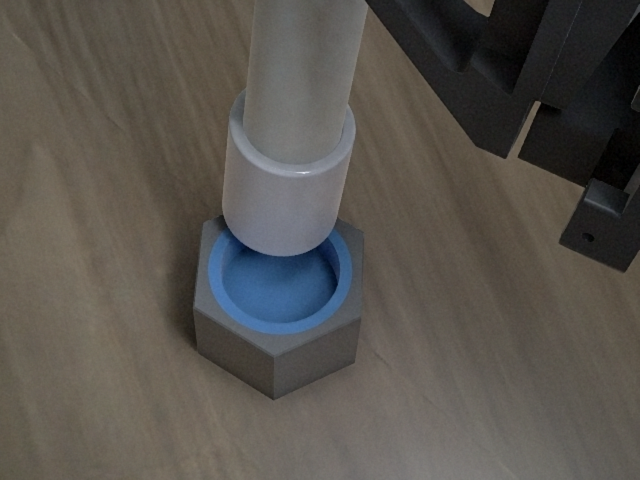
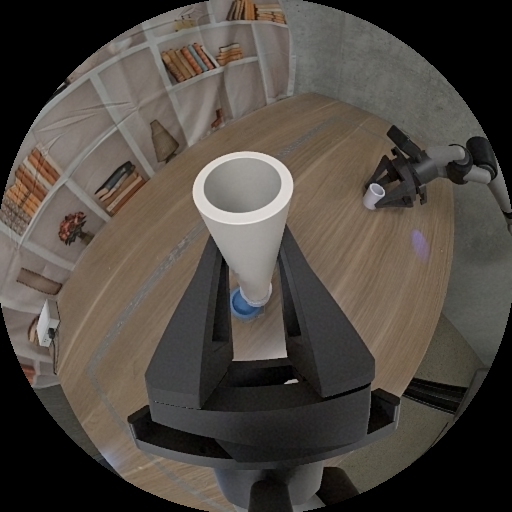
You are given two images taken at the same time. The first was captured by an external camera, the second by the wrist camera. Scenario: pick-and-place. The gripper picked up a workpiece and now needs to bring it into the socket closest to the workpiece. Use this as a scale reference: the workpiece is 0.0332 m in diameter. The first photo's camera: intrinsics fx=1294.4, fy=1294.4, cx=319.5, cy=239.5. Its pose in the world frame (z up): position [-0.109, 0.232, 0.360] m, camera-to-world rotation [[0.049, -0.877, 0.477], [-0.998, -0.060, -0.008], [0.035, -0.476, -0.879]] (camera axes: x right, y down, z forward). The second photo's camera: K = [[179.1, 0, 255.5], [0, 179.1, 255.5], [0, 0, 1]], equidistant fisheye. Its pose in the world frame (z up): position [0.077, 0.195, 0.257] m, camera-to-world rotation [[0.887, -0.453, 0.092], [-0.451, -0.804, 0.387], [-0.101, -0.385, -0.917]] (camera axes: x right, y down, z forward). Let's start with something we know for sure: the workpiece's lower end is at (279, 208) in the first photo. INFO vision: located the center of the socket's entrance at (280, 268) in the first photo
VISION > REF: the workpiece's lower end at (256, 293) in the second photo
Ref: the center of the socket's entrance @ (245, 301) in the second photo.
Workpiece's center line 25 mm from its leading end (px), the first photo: (287, 159)
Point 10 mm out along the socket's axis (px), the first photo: (280, 252)
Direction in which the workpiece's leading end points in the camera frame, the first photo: [-0.11, 0.51, 0.85]
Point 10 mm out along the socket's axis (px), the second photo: (243, 300)
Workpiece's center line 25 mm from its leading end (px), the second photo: (256, 290)
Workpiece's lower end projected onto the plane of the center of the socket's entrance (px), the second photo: (256, 294)
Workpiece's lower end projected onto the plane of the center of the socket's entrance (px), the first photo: (279, 214)

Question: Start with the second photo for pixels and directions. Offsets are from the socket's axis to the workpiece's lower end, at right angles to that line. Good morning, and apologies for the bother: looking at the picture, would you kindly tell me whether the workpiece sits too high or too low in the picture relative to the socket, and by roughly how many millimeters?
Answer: Too high, by 9 mm

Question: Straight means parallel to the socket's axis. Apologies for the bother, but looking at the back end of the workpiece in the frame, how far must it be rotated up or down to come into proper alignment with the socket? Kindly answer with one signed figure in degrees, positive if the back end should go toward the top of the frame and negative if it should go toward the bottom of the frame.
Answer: +2°

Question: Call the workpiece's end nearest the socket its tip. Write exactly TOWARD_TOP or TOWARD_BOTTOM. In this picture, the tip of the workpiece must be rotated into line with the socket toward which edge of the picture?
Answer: TOWARD_BOTTOM

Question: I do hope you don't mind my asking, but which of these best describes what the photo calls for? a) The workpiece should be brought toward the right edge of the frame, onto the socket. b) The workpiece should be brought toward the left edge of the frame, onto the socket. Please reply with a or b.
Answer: b

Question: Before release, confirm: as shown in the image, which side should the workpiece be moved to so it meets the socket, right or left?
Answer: Left

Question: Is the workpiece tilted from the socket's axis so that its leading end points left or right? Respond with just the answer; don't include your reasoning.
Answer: Left

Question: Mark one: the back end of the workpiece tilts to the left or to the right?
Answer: right

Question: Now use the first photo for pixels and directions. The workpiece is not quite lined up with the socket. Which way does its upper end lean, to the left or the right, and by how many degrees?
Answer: To the right, 4°

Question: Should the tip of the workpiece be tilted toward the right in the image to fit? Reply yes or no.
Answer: yes
